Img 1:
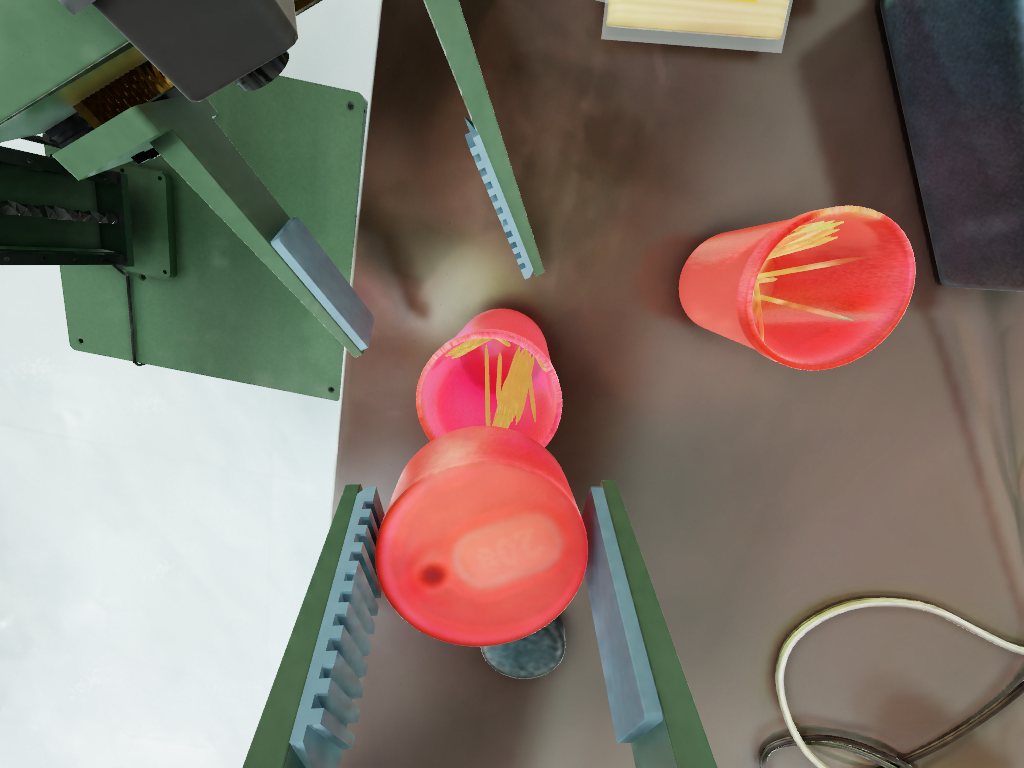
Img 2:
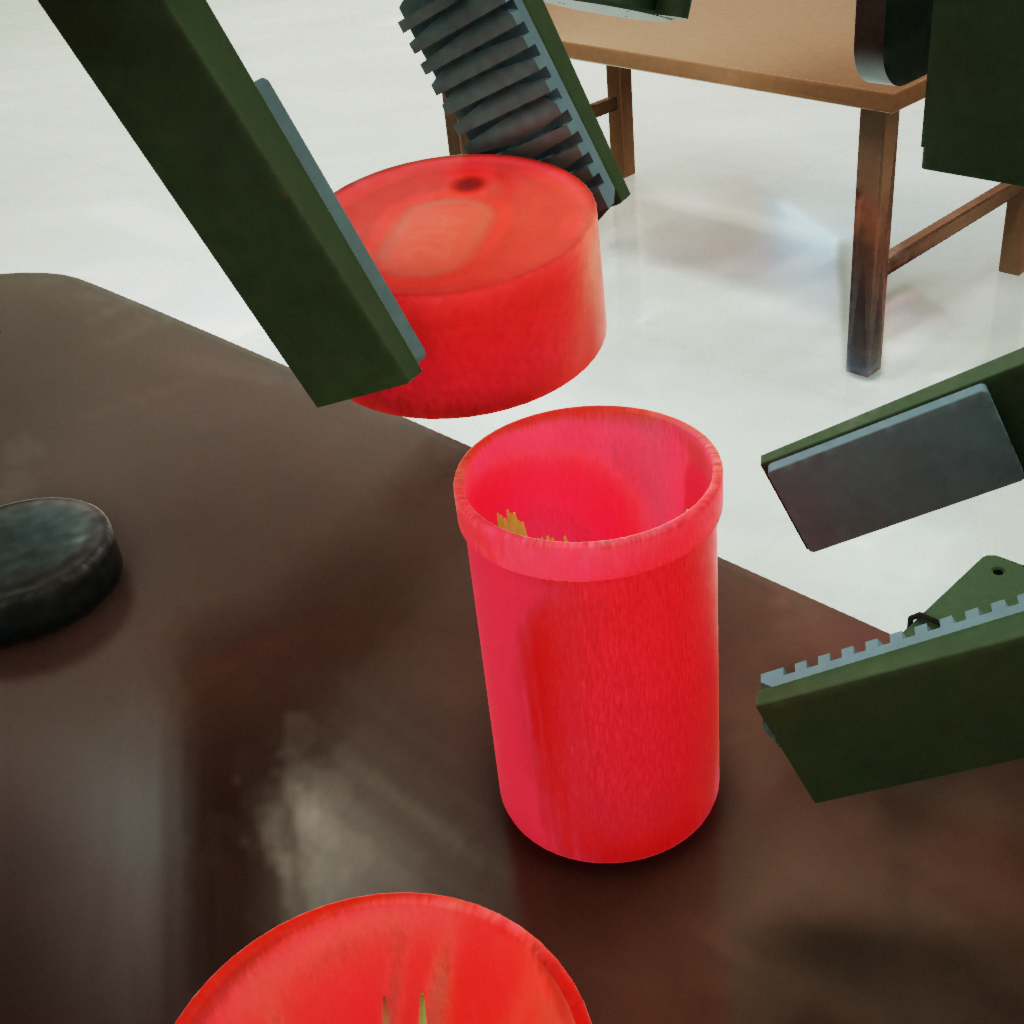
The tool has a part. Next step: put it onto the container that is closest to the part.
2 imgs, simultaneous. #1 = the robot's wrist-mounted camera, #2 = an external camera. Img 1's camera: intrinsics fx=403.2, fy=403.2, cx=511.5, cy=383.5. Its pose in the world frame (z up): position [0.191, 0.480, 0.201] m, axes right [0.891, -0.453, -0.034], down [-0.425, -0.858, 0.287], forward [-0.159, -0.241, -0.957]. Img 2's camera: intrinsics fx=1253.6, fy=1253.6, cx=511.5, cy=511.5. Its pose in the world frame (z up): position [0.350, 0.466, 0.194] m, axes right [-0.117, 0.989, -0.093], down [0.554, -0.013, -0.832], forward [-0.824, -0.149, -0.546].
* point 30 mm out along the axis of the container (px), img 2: (575, 314)

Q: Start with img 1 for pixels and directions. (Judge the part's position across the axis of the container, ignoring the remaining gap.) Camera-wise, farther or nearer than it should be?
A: Farther

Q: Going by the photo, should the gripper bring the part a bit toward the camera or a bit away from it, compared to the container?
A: A bit toward the camera, 24 mm.
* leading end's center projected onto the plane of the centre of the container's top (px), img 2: (476, 440)

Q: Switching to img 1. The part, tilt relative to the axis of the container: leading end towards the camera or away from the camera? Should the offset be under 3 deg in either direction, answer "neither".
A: away

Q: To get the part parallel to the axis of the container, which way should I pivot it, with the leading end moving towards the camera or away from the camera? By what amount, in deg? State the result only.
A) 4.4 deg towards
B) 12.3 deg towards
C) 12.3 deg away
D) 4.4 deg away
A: A
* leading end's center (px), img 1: (483, 509)
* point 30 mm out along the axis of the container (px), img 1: (478, 445)
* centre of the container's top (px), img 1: (488, 405)
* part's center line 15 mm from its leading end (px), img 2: (451, 258)
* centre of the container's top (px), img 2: (586, 469)
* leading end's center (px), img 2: (462, 333)

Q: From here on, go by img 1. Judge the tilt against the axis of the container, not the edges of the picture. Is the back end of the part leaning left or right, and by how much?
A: Right, 5.1°

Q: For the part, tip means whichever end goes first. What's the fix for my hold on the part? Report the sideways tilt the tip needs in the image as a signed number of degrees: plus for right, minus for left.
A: 5.1°
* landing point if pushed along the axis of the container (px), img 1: (490, 471)
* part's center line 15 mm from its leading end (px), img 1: (483, 541)

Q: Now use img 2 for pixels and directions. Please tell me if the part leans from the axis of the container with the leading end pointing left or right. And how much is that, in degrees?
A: 0.8 deg right

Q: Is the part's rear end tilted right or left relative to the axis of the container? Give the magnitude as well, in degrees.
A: 0.8 deg left

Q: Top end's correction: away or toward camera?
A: away

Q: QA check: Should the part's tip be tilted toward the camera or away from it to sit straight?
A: The tip should be tilted 6.7° toward the camera.
